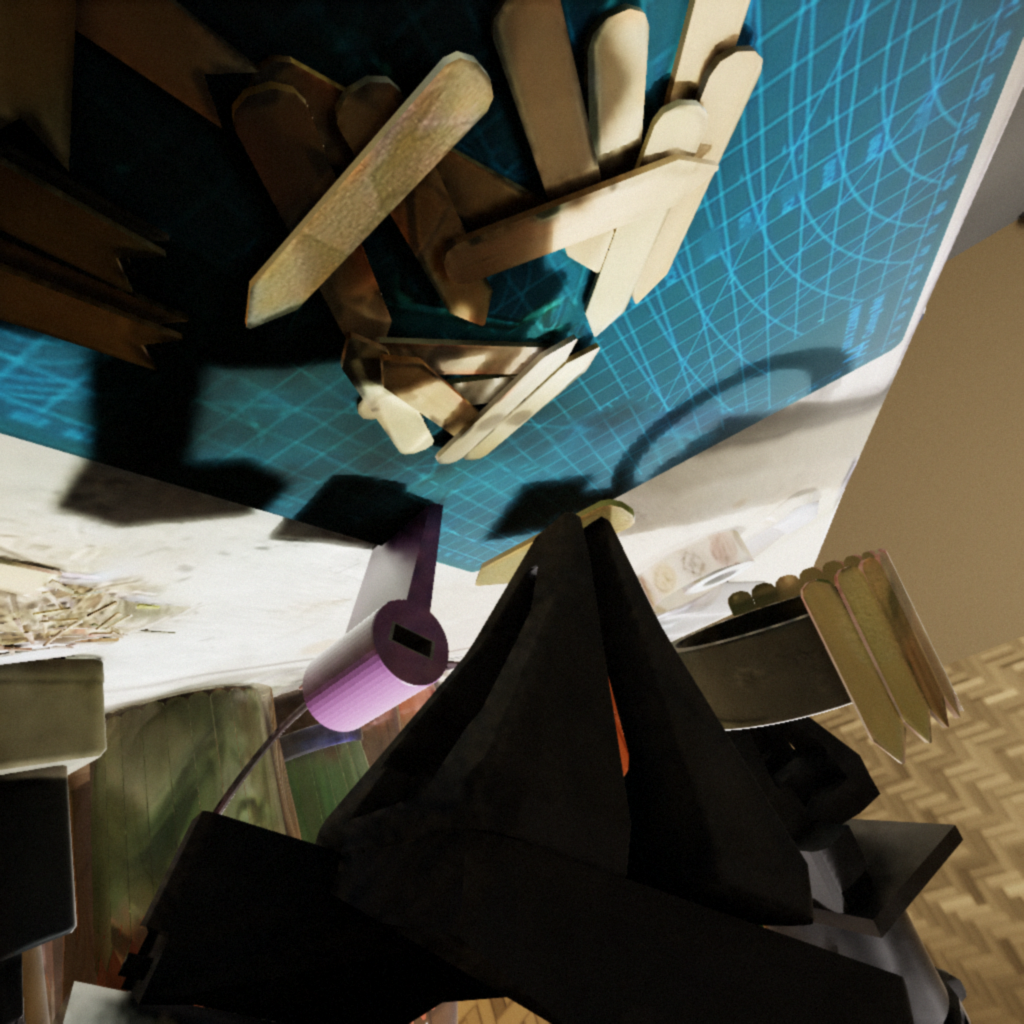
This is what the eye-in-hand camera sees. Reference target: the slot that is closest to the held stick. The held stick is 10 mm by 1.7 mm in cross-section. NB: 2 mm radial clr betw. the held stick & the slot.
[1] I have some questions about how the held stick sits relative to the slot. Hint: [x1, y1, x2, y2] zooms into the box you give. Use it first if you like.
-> [340, 510, 560, 730]
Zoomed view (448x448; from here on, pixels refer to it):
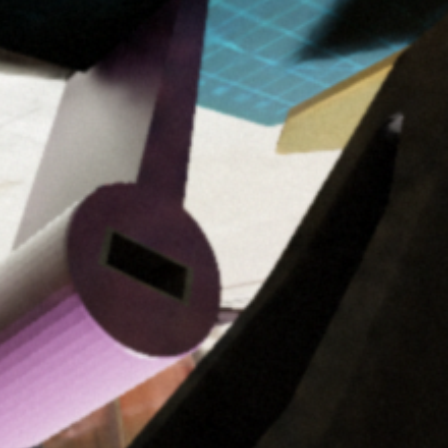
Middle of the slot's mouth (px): x=148, y=266
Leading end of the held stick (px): x=278, y=148
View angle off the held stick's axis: 41°
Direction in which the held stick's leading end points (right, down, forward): [-0.63, 0.37, 0.68]
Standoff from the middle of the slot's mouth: 30.8 mm
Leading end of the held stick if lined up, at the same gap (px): x=277, y=178
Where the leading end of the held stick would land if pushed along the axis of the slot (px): x=151, y=237
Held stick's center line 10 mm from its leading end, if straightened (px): x=325, y=115
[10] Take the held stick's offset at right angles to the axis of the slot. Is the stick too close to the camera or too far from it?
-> Too far
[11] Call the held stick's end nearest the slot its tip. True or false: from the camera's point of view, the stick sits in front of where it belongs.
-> False
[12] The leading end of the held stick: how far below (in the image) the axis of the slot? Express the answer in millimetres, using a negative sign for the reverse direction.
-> -3.4
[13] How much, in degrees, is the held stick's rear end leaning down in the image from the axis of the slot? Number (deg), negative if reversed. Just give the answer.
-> +6
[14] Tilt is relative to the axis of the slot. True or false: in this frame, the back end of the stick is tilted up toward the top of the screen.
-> False
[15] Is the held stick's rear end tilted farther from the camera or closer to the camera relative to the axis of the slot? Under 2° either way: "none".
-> Closer
